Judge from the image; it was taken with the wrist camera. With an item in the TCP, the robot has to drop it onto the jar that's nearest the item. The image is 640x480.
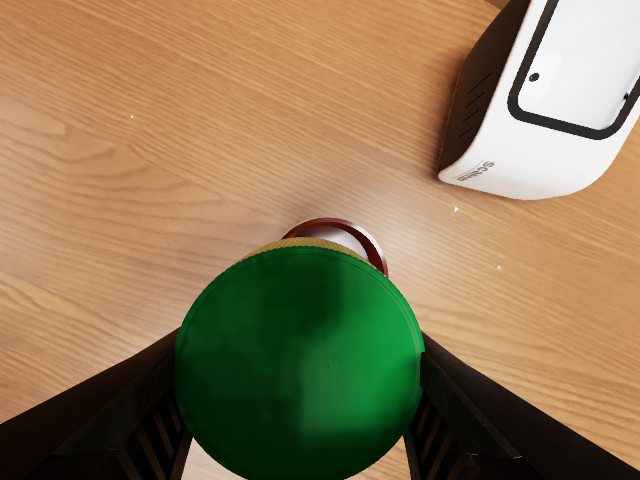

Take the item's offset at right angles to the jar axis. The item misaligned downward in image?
Yes

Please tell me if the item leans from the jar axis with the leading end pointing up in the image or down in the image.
up

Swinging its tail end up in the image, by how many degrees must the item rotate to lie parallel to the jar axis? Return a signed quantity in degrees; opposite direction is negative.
4.8

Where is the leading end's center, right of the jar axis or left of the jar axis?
left

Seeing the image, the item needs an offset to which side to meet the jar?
The right

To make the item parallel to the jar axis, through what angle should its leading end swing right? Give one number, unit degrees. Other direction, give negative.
-0.4

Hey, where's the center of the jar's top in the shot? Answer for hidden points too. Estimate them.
[328, 278]

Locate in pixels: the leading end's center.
[303, 331]

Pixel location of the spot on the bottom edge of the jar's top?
[328, 341]

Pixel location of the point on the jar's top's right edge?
[389, 278]

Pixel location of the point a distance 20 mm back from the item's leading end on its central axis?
[302, 363]

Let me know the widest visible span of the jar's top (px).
124 px

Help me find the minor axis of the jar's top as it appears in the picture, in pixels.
121 px

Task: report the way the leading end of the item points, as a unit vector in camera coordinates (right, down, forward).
[-0.05, -0.08, 1.00]

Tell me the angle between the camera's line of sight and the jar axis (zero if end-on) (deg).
10.0 degrees

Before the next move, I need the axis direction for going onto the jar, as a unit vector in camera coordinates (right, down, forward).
[-0.06, 0.01, 1.00]

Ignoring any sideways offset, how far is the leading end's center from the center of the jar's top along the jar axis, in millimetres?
Can't tell exactly when looking along the axis: roughly 17 to 29 mm. A side view would settle it.

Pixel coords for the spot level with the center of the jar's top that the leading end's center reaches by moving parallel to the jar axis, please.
[304, 309]

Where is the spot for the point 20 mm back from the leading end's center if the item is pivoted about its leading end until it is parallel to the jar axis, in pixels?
[303, 357]
